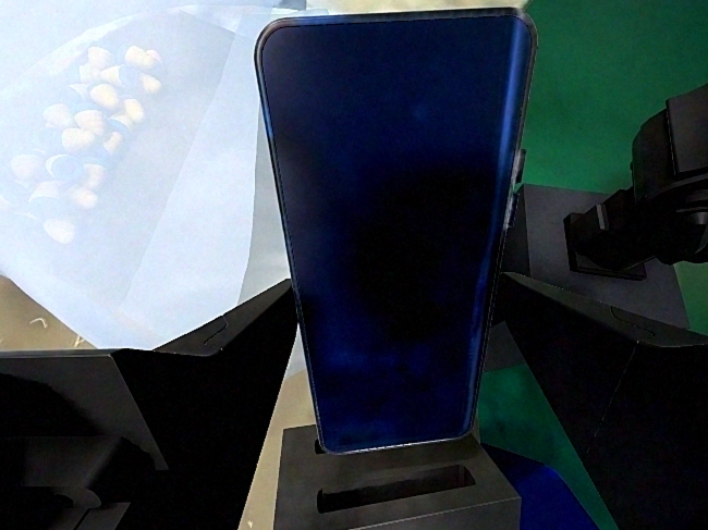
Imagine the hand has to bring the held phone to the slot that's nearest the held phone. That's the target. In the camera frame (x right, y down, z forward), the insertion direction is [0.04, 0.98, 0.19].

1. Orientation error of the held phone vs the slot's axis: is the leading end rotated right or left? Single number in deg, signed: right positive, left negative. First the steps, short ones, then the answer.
Leading end at (396, 441)
50 mm back along its center line: (396, 358)
If it were straight, that would be at (394, 340)
The difference has a component of 1.7 px right
At about 2.43 px/mm, that's 1.7 / 2.43 = 0.7 mm
Its tail end leans asin(0.7 / 50) = 1° that way, so its leading end points left
Answer: -1
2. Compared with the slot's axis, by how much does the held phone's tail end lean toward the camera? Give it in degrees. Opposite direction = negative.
16
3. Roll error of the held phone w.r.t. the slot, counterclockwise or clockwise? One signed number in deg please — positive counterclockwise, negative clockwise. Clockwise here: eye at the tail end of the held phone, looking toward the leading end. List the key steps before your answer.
Across its leading end, its midline runs from (330, 449) to (461, 433)
Matched to the slot, that would run from (330, 454) to (458, 428)
So it's rolled about 5° clockwise
Answer: -5
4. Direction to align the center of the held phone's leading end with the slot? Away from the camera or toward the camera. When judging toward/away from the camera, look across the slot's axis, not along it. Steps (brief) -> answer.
Leading end at (396, 441), slot at (396, 486)
Gap along the axis ≈ 20.8 mm
Pushed straight in, it lands at (397, 479)
Its miss has a component of 7.6 px away from the camera
Scale that way ≈ 1.79 px/mm
Offset = 7.6 / 1.79 = 4.2 mm
Answer: Toward
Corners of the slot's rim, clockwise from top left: (316, 489), (464, 463), (477, 484), (317, 514)
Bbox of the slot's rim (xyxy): [316, 463, 477, 514]
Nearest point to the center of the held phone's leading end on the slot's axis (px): (395, 447)
